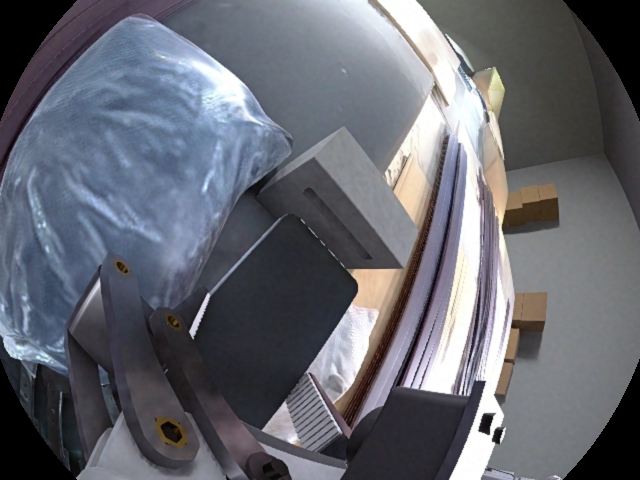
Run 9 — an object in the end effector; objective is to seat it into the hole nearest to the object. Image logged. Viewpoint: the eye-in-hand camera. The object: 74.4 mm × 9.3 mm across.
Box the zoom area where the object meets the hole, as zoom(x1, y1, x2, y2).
zoom(110, 130, 420, 440)
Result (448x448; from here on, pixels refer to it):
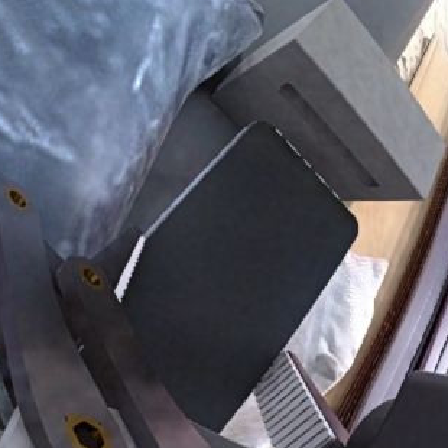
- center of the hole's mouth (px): [332, 140]
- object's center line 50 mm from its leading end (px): [247, 259]
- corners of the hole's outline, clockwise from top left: [275, 88], [289, 81], [381, 186], [365, 187]
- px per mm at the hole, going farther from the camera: 1.0
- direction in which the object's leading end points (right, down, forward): [0.54, -0.67, 0.51]
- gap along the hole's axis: 24.0 mm
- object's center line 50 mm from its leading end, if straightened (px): [254, 265]
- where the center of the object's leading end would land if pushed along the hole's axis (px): [335, 137]
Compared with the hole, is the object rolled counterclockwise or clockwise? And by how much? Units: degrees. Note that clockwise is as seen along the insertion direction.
counterclockwise, 7°
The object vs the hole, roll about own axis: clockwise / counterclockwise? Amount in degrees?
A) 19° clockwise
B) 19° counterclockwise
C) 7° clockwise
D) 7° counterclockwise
D
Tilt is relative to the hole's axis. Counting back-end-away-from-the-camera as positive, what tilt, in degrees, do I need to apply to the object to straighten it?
4 degrees
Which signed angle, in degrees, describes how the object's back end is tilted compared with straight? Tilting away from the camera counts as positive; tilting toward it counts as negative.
-4°
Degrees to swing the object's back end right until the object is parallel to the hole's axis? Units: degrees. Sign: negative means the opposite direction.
5
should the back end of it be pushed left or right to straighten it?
right
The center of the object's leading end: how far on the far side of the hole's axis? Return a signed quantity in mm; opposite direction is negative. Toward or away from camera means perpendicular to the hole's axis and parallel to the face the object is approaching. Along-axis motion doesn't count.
-4.3
